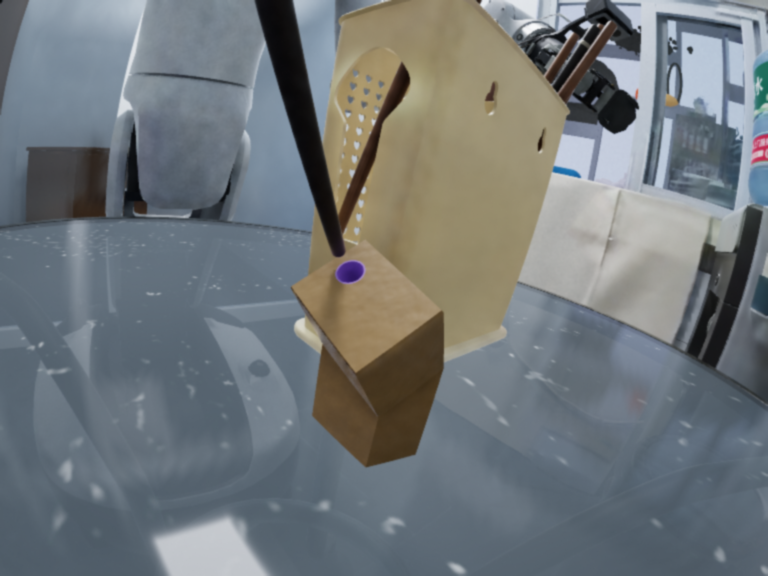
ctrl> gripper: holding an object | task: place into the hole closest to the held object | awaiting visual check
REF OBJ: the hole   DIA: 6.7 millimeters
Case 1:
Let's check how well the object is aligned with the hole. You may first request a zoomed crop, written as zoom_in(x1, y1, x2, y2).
zoom_in(230, 170, 380, 320)
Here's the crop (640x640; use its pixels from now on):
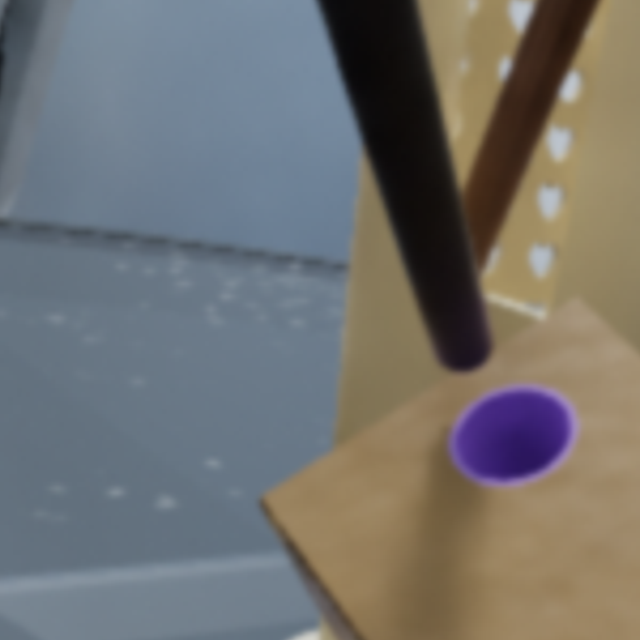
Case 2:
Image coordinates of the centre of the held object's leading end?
(465, 354)
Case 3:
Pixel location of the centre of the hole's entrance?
(513, 434)
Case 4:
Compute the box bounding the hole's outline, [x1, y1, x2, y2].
[456, 390, 571, 480]
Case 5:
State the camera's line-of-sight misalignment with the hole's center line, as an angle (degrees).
42
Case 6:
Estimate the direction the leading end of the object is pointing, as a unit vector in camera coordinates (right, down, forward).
[0.06, 0.51, 0.86]
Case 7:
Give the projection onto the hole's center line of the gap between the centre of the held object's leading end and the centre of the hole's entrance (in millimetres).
2.7
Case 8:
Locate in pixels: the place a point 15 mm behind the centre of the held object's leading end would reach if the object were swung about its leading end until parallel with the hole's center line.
(399, 157)
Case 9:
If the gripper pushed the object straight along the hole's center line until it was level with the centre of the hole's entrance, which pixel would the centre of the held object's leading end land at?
(476, 385)
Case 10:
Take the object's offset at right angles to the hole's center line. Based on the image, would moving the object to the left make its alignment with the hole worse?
Yes
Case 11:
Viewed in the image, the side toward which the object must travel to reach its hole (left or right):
Right
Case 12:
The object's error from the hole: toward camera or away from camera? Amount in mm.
Away from camera, 4.7 mm.
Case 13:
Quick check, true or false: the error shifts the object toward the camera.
False
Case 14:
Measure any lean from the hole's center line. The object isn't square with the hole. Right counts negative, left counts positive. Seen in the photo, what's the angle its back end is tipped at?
-2°
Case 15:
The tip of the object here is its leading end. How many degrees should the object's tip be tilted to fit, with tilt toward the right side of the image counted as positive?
2°
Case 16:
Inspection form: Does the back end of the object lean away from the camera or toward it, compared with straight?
The back end leans 8° toward the camera.
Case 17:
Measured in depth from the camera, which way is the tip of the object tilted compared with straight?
Away from the camera
